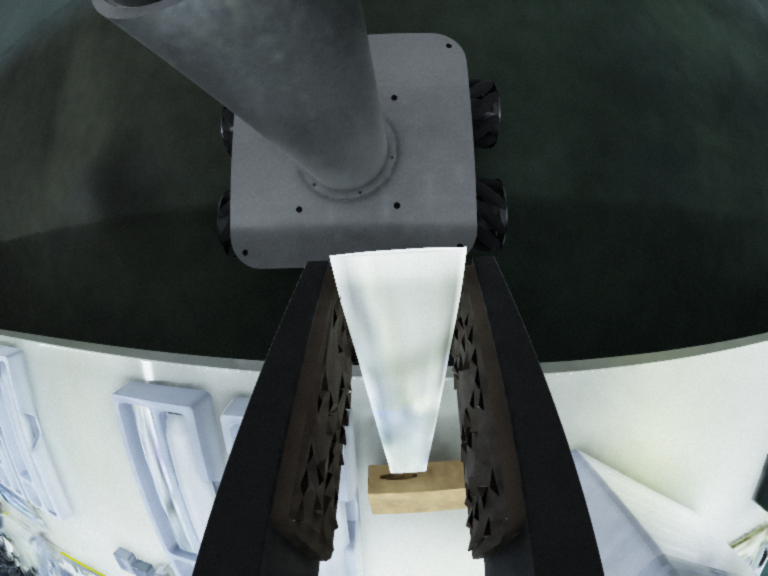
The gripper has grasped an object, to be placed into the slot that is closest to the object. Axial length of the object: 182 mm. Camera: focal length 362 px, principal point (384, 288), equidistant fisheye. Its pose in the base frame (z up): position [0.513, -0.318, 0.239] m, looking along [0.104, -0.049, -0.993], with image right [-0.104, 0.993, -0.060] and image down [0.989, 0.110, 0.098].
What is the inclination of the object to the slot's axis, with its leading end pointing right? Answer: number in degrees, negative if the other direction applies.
1

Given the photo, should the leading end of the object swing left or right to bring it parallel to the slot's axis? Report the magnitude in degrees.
1 deg left

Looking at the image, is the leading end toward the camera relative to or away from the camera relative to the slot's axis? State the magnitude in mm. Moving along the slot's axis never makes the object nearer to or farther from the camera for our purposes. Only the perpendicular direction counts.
0.4 mm toward

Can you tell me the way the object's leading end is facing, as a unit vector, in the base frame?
[0.70, 0.10, -0.71]

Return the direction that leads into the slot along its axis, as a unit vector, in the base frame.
[0.88, 0.12, -0.46]

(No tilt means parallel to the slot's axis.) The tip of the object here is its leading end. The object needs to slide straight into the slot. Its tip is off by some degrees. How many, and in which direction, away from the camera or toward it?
18 degrees, away from the camera.

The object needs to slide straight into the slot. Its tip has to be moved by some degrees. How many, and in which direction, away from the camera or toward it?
18 degrees, toward the camera.

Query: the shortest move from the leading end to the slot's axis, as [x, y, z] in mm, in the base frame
[0.8, -5.9, -0.1]

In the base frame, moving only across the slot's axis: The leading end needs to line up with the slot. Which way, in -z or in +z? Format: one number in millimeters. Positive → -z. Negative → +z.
0.1
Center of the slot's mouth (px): (398, 476)
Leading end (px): (408, 472)
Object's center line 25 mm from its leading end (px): (407, 464)
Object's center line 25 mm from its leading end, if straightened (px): (408, 451)
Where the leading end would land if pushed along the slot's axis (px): (408, 476)
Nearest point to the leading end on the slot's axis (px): (398, 471)
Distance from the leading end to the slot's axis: 6.0 mm
